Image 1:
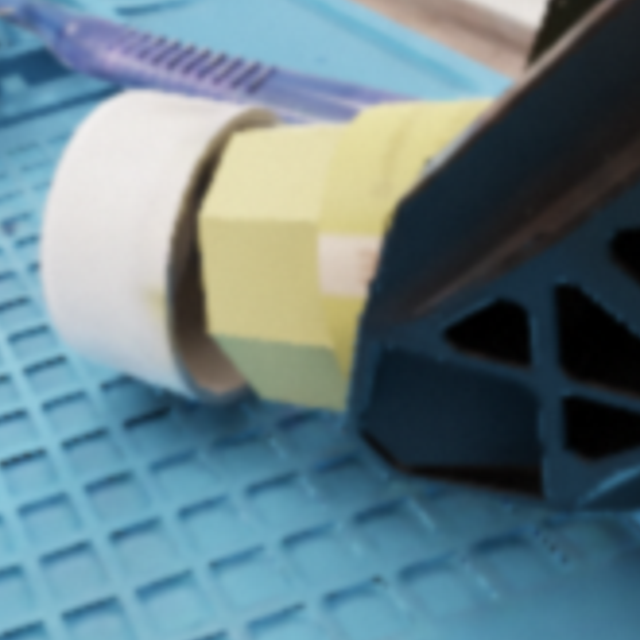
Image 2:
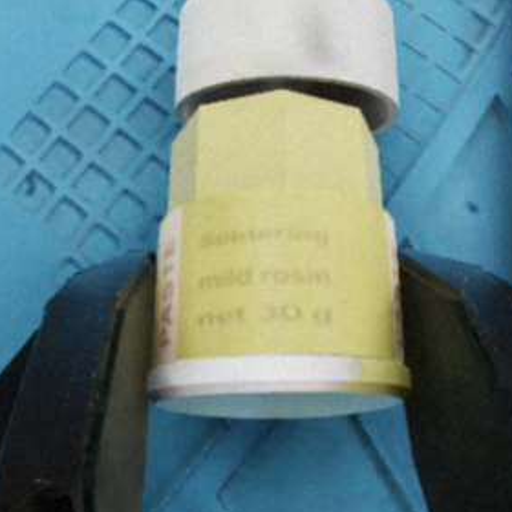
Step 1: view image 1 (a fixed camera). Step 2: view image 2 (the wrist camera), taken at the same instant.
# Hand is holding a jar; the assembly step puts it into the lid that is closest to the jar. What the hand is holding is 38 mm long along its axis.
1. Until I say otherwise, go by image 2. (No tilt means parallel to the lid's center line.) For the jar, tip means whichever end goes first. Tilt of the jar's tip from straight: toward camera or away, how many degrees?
Away, 12°
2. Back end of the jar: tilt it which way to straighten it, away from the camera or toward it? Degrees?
Away from the camera, 12°
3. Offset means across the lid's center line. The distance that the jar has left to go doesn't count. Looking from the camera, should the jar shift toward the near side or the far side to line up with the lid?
Far side
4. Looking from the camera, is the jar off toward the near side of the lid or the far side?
Near side
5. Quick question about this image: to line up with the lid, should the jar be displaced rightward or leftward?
It should be displaced rightward.
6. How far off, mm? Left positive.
1.8 mm
